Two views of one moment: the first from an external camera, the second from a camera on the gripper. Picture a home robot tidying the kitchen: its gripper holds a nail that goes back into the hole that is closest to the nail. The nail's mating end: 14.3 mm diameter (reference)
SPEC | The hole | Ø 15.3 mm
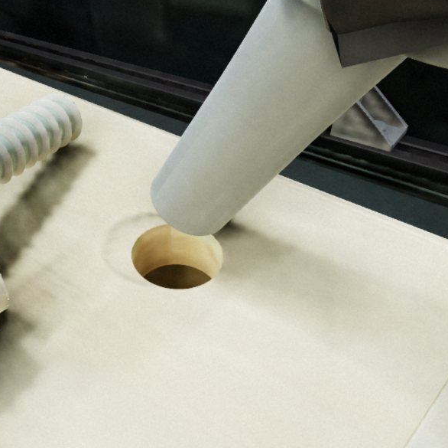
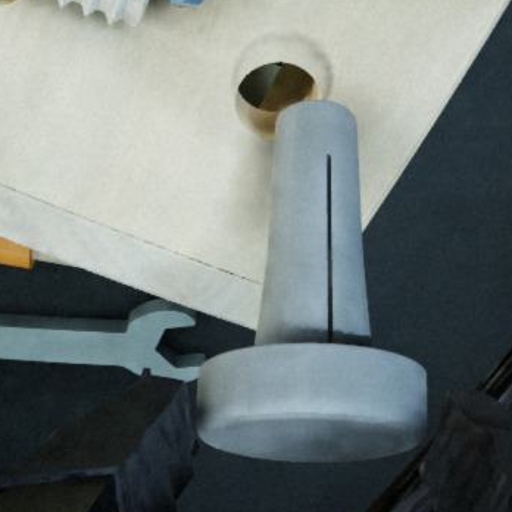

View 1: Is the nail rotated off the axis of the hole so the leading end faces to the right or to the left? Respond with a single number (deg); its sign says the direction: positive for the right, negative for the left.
-26

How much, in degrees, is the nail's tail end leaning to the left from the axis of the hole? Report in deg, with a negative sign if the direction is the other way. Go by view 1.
-26

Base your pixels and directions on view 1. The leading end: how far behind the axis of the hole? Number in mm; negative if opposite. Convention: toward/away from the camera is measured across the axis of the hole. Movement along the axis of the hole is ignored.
6

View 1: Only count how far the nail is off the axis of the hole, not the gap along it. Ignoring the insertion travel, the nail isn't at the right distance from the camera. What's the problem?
It's too far from the camera.

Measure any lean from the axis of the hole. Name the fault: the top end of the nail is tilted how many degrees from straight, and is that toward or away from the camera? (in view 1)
11 degrees toward the camera

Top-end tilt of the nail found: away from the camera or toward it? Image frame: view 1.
The top end is tilted 11° toward the camera.
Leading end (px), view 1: [187, 201]
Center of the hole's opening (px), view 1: [176, 254]
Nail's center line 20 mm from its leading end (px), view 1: [250, 125]
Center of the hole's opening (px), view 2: [278, 101]
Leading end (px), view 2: [316, 123]
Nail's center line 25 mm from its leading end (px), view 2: [314, 253]
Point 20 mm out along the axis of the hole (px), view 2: [285, 156]
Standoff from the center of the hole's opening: 7 mm
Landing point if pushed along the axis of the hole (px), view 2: [312, 105]
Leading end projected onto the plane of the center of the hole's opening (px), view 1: [187, 230]

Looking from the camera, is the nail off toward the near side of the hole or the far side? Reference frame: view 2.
Far side

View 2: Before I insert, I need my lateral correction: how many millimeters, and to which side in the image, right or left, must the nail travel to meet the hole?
6 mm, left

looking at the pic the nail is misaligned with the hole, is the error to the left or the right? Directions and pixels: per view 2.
to the right
